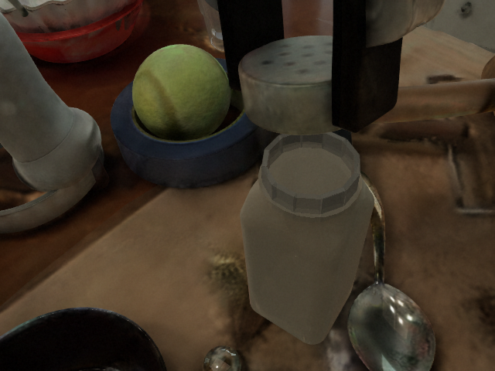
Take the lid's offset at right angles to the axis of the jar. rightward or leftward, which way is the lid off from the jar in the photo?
leftward
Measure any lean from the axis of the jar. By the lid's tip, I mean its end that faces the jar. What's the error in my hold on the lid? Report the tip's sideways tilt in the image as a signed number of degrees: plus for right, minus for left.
6°
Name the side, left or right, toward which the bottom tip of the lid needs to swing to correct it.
left
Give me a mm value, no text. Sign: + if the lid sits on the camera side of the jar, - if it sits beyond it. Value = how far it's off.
-1.1
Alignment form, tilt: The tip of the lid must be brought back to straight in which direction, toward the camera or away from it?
The tip must be brought back 12° away from the camera.
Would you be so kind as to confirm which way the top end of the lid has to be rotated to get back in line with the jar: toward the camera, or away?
Toward
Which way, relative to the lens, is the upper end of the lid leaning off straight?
Away from the lens
